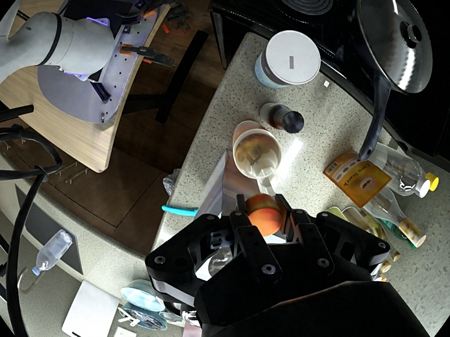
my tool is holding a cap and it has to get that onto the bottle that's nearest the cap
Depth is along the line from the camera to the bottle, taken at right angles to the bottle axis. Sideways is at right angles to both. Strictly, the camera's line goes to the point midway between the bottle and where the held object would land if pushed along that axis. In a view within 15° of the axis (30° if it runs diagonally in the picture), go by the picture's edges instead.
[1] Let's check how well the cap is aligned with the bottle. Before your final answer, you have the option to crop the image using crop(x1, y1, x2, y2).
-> crop(190, 160, 290, 260)
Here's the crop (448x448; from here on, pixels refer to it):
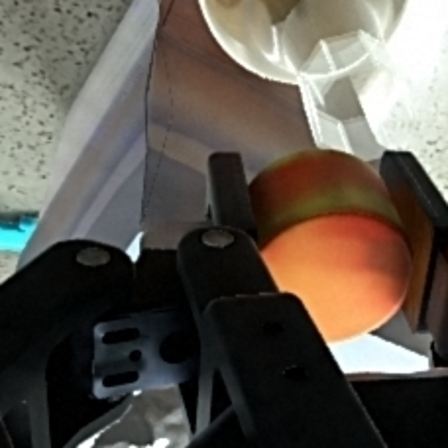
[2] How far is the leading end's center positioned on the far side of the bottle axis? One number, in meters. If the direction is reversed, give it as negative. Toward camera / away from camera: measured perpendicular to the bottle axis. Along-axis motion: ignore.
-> 0.005
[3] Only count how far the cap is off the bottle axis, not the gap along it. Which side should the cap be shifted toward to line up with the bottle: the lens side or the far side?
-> the lens side
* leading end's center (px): (313, 212)
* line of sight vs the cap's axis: 35.8°
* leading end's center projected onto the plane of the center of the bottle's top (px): (299, 155)
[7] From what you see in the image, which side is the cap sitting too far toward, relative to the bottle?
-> The left
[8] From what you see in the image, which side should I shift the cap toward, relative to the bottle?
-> The right
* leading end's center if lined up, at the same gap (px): (387, 167)
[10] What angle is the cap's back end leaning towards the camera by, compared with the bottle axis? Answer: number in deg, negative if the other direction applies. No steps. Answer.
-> -1.2
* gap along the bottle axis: 0.023 m
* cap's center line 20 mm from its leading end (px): (328, 274)
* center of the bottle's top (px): (364, 114)
